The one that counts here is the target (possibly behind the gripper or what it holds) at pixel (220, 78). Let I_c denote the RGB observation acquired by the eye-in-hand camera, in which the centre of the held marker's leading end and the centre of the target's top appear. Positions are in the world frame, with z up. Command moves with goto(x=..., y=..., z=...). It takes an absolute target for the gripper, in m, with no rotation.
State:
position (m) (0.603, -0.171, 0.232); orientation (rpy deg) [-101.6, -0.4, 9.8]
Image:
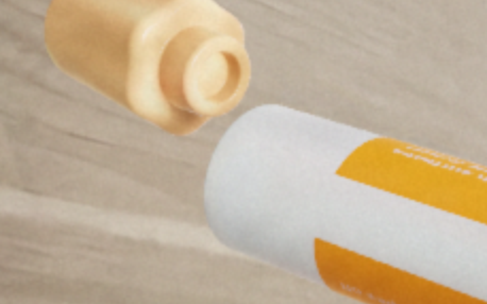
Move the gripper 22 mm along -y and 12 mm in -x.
goto(x=0.591, y=-0.193, z=0.232)
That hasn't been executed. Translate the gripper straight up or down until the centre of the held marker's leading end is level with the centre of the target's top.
goto(x=0.603, y=-0.171, z=0.215)
